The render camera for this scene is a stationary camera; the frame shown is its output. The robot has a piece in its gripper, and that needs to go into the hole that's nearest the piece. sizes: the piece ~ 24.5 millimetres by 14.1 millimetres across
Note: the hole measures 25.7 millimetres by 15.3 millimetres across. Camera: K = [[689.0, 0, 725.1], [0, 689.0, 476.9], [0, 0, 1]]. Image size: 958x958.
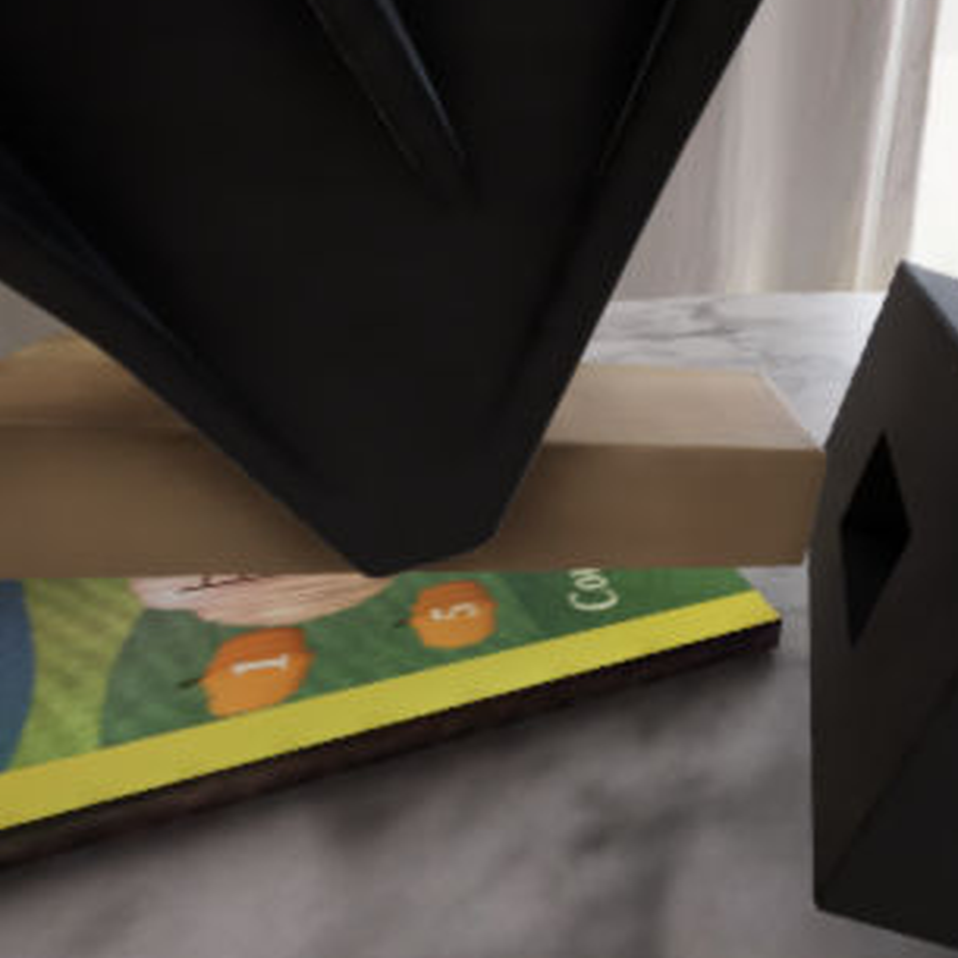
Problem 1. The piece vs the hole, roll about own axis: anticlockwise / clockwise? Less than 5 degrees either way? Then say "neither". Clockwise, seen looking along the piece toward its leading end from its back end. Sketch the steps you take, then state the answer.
Across its leading end, its midline runs from (773, 512) to (794, 406)
Matched to the hole, that would run from (773, 511) to (795, 407)
So it's rolled about 2° anticlockwise
=> neither

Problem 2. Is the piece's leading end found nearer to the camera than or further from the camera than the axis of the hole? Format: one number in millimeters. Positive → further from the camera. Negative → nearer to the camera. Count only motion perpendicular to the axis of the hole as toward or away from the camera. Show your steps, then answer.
Leading end at (783, 461), hole at (868, 529)
Gap along the axis ≈ 11.1 mm
Pushed straight in, it lands at (871, 489)
Its miss has a component of 9.1 px further from the camera
Scale that way ≈ 2.23 px/mm
Offset = 9.1 / 2.23 = 4.1 mm
=> 4.1

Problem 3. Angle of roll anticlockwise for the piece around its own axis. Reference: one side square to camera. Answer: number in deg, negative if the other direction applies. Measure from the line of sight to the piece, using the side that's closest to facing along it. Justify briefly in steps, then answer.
Across its leading end, its midline runs from (773, 512) to (794, 406)
Square to the camera, that would run from (782, 520) to (785, 402)
So it's rolled about 26° clockwise
=> -26

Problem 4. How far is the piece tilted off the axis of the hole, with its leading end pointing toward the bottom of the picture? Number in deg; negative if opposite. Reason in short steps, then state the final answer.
Leading end at (783, 461)
50 mm back along its center line: (313, 449)
If it were straight, that would be at (374, 330)
The difference has a component of 124.5 px toward the bottom of the picture
At about 9.24 px/mm, that's 124.5 / 9.24 = 13.5 mm
Its back end leans asin(13.5 / 50) = 16° that way, so its leading end points toward the top of the picture
=> -16

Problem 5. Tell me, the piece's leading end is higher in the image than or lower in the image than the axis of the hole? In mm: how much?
higher, 4.5 mm

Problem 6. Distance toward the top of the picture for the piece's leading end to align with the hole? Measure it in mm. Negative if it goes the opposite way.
-4.5

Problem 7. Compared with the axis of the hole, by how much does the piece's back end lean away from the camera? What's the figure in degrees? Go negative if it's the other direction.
-13

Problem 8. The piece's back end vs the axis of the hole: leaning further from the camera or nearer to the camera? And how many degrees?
nearer, 13 degrees
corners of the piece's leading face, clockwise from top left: (765, 371), (832, 453), (805, 569), (749, 467)
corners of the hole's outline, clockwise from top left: (883, 427), (912, 534), (850, 653), (838, 525)
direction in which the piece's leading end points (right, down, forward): [0.97, 0.02, 0.26]
